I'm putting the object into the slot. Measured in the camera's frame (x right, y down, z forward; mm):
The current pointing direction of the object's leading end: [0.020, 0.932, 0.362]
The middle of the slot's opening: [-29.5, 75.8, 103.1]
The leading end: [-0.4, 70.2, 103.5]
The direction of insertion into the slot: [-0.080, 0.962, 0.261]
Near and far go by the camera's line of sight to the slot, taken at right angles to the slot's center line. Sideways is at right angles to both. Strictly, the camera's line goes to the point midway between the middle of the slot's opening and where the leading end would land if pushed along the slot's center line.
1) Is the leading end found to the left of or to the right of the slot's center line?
right
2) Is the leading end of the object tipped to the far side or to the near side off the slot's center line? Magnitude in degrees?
6° to the far side
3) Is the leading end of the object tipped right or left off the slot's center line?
right
